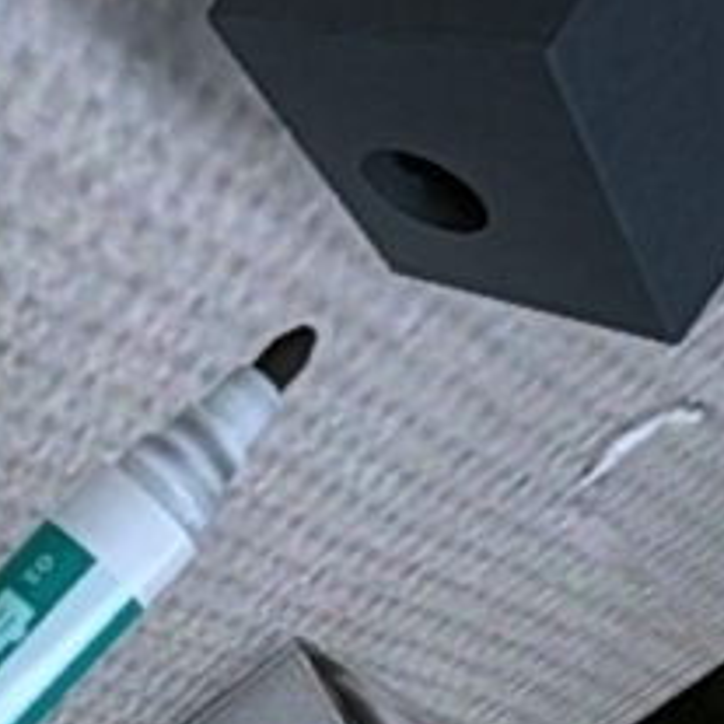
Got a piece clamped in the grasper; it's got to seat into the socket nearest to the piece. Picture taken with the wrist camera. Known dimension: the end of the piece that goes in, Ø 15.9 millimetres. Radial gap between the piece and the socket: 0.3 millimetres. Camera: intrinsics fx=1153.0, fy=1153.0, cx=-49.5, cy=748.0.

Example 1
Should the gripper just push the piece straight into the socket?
No. Tilt the piece's back end 11.6° right and 5.7° away from the camera, pivoting on its leading end. Shift the piece 2.6 mm right and 8.5 mm away from the camera. Then push it straight in.
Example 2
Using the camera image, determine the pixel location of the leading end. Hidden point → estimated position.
(311, 329)
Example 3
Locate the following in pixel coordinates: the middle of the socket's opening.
(423, 192)
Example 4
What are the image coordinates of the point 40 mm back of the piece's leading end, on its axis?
(68, 591)
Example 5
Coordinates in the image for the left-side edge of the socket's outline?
(361, 158)
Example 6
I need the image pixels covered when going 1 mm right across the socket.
8.6
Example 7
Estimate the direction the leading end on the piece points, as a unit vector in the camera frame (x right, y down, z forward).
[0.68, -0.73, -0.11]
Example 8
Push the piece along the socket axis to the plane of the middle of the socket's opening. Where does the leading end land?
(420, 154)
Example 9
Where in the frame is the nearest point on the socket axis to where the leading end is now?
(321, 356)
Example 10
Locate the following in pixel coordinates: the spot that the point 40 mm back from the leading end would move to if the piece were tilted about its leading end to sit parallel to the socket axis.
(124, 633)
